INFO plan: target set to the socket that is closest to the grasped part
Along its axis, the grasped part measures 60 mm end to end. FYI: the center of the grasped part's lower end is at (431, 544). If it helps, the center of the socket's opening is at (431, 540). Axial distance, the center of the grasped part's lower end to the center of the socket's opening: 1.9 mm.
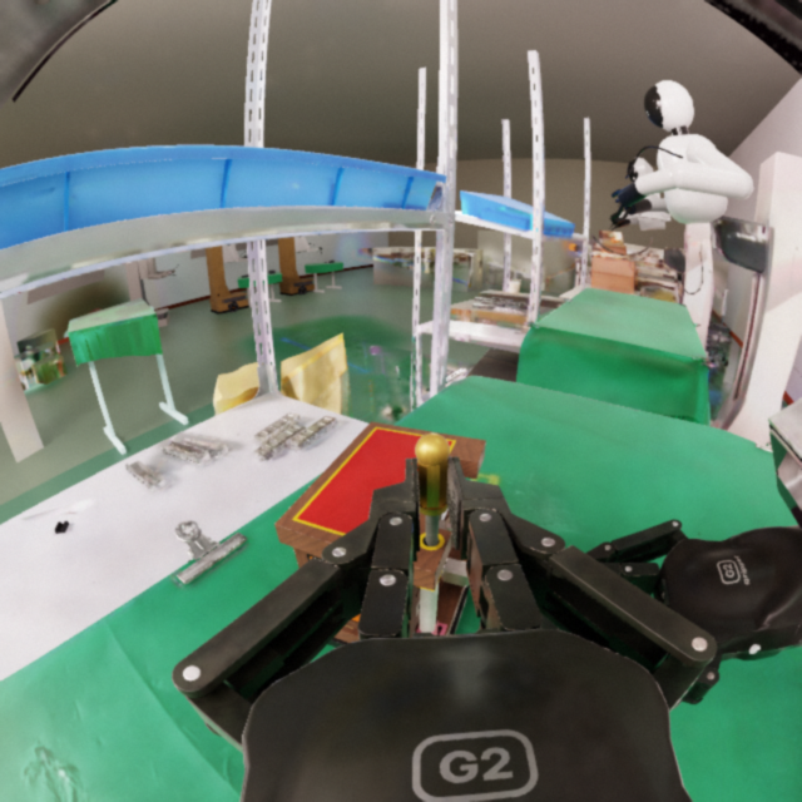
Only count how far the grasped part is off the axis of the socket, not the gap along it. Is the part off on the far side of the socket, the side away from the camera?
No

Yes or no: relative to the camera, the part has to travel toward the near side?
No

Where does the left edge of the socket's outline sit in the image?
(423, 540)

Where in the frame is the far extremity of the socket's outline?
(431, 535)

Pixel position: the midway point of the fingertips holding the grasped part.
(432, 476)

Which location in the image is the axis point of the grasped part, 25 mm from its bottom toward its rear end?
(432, 504)

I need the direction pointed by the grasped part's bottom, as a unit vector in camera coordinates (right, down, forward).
[0.04, 0.91, 0.41]

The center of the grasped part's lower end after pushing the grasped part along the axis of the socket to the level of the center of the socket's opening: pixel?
(431, 546)

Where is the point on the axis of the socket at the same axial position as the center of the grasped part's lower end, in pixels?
(431, 538)
